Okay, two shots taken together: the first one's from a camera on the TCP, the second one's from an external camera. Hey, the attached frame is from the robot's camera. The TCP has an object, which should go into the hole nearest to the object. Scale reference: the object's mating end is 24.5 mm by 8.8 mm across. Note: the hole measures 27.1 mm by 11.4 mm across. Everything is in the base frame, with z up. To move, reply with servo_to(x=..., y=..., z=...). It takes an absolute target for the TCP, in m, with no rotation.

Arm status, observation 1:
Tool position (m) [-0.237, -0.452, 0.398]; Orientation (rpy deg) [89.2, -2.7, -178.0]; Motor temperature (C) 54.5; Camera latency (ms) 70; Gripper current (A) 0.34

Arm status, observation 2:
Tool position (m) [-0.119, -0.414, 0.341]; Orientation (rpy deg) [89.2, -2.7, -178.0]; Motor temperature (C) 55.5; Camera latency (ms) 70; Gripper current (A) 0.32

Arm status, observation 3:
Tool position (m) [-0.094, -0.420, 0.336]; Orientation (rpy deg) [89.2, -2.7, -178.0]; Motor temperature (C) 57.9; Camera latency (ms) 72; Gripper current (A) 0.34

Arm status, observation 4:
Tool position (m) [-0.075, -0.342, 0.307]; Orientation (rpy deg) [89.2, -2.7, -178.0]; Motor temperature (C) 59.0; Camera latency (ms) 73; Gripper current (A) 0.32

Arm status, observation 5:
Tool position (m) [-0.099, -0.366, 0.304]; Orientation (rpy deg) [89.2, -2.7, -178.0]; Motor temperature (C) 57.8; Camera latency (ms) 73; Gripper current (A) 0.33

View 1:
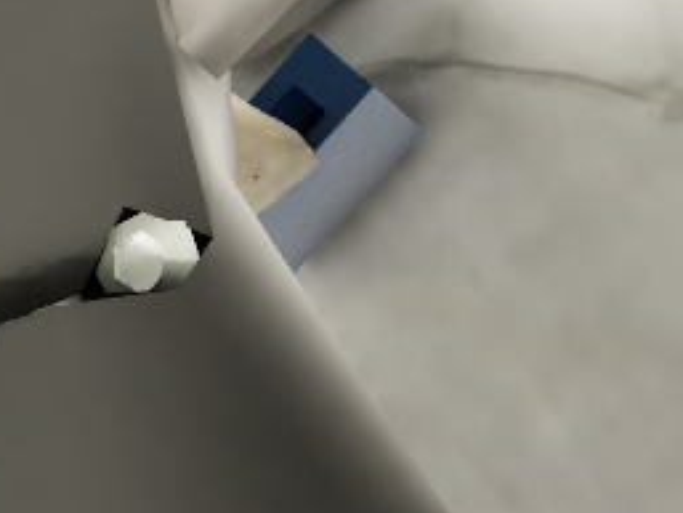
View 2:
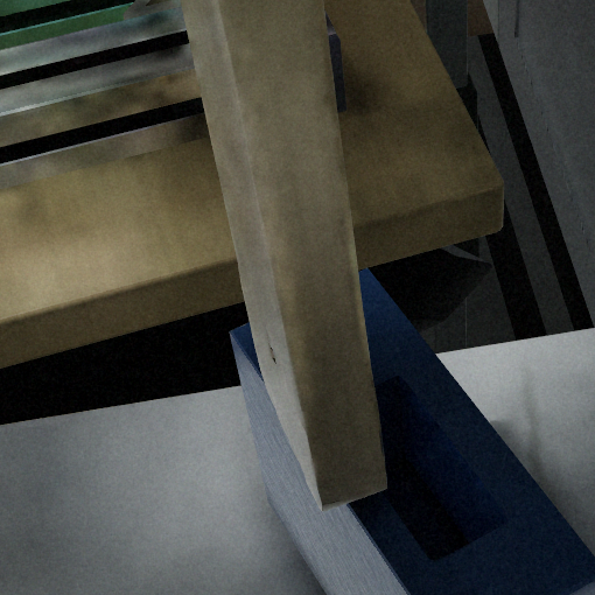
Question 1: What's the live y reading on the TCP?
-0.366 m
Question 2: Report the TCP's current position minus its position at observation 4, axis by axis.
[-0.024, -0.024, -0.003]
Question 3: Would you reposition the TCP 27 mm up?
servo_to(x=-0.099, y=-0.366, z=0.331)
